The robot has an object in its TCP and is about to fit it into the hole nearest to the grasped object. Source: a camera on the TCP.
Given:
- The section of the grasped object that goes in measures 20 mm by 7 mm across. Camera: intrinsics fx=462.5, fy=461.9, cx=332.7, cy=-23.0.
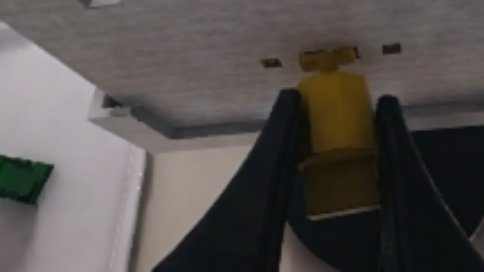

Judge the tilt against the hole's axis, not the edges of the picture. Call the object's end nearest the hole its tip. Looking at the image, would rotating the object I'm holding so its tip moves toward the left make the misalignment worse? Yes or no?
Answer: Yes
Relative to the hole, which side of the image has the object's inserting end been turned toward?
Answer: Left
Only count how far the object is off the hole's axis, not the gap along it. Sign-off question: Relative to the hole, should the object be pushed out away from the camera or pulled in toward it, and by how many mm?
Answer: Out away from the camera, 5.6 mm
